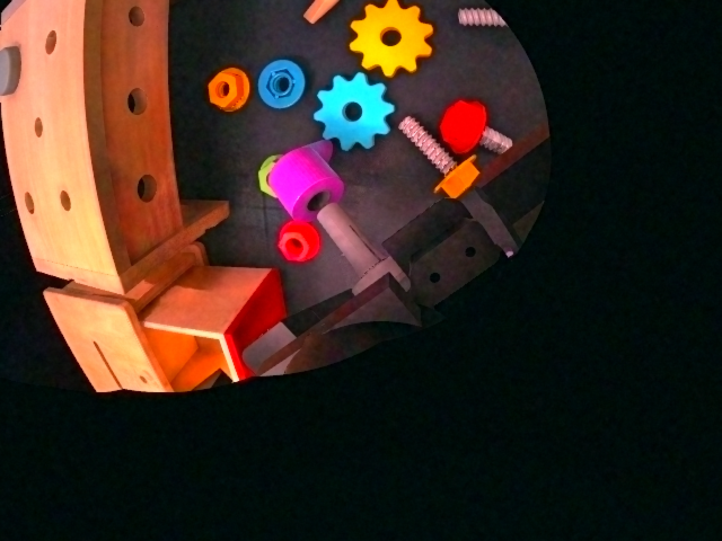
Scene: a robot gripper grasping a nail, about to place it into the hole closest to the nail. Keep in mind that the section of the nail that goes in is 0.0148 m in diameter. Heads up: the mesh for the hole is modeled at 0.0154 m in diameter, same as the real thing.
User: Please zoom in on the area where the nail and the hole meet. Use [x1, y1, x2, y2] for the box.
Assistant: [280, 160, 410, 290]
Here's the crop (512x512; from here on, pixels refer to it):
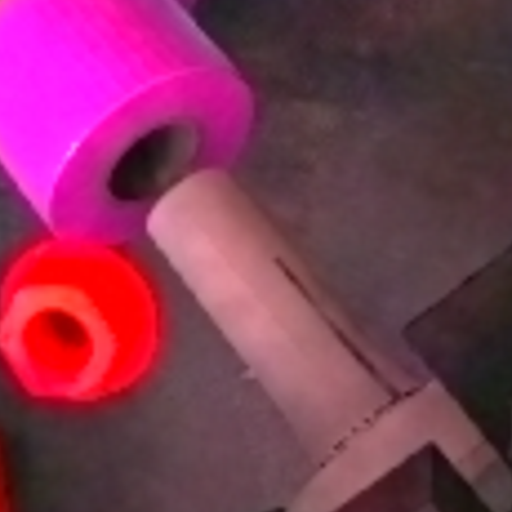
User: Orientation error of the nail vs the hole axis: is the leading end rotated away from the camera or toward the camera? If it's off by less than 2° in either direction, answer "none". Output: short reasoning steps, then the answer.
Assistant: If it were straight, the nail would be seen about 62° from end-on
It's seen about 67° from end-on
Its back end leans 67 - 62 = 5° away from the camera, so its leading end points toward the camera
=> Toward
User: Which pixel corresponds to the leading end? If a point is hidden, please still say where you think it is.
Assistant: (185, 200)
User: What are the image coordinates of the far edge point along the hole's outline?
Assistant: (170, 182)
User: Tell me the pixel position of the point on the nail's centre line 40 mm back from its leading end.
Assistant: (358, 414)
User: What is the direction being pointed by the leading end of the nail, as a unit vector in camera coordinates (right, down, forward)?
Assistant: [-0.61, -0.77, 0.20]
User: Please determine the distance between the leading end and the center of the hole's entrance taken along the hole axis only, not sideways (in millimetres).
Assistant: 7.2 mm
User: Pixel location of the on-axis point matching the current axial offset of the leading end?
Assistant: (181, 196)
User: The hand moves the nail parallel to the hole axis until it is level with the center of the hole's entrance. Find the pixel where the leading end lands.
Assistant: (158, 166)
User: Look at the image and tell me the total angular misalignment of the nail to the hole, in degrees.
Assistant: 5°
